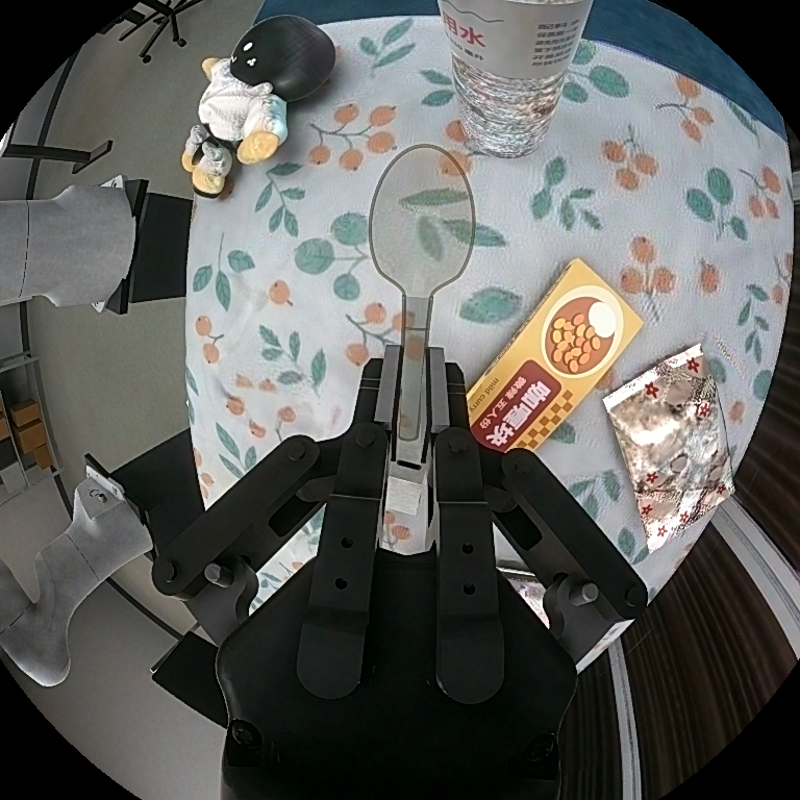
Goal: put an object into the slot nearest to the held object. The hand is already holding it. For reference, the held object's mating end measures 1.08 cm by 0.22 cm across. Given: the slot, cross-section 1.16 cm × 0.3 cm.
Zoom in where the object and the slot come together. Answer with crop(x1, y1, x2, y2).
crop(350, 380, 460, 490)
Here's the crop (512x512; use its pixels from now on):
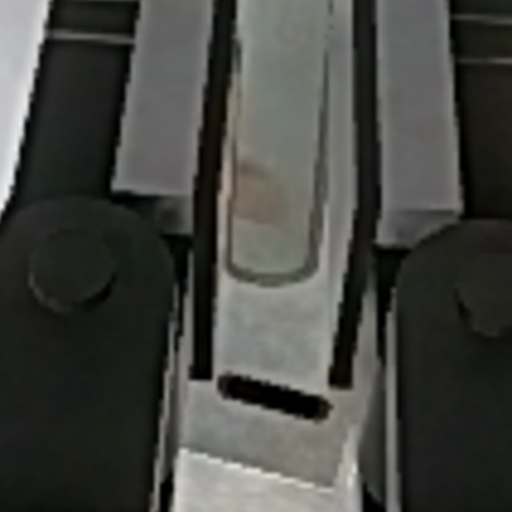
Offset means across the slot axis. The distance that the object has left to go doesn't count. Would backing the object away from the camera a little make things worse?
Yes
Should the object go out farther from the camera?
No
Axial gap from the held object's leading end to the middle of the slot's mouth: 22.3 mm
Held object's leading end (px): (267, 283)
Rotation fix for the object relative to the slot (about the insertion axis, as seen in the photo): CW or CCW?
CW
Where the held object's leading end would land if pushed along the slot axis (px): (258, 382)
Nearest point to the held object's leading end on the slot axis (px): (284, 299)
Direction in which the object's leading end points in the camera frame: [-0.02, 0.62, 0.79]
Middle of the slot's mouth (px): (273, 397)
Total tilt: 1 degree
